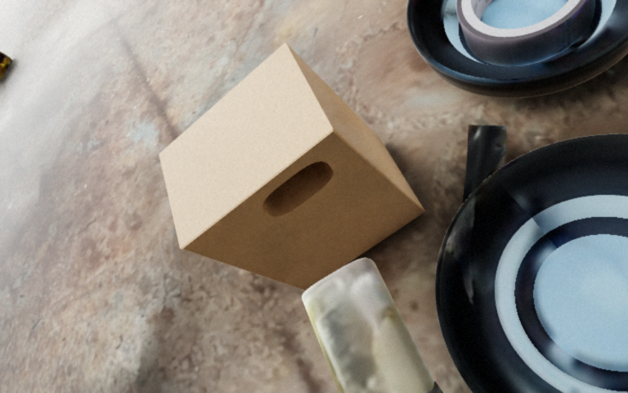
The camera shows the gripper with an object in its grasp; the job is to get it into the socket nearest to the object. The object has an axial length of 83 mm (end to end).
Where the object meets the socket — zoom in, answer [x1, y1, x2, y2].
[110, 23, 480, 393]
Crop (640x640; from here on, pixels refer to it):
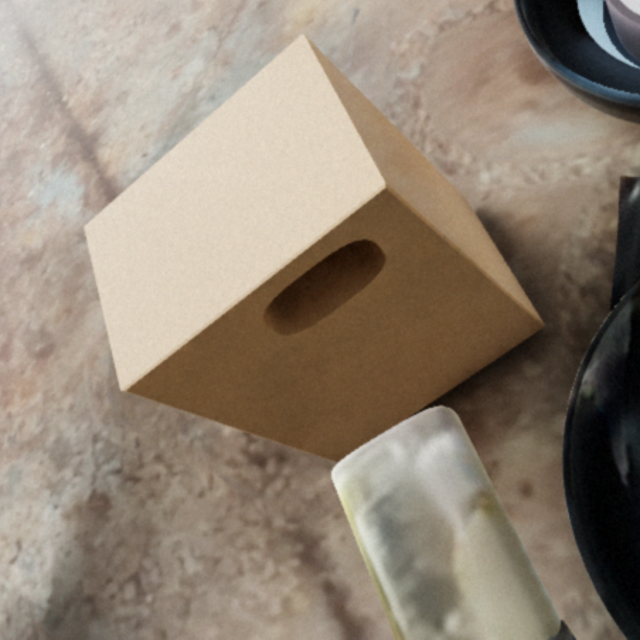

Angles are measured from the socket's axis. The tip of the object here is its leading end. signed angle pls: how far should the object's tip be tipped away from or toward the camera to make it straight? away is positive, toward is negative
+3.9°

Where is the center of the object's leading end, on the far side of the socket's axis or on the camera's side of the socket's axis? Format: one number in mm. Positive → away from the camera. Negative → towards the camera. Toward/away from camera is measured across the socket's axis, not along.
0.4

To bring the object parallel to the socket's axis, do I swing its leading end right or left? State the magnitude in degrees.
1.0 degrees right

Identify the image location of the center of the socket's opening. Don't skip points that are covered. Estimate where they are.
[324, 289]

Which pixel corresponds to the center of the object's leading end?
[389, 439]

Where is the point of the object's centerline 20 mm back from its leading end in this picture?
[440, 550]

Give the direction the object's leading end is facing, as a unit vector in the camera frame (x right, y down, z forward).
[-0.37, -0.78, 0.51]

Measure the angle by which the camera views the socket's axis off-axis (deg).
53.9

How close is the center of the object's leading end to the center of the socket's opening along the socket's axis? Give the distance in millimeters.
33.8 mm

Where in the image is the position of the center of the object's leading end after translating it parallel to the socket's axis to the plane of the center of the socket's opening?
[324, 290]

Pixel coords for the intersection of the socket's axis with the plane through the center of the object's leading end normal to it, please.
[389, 438]
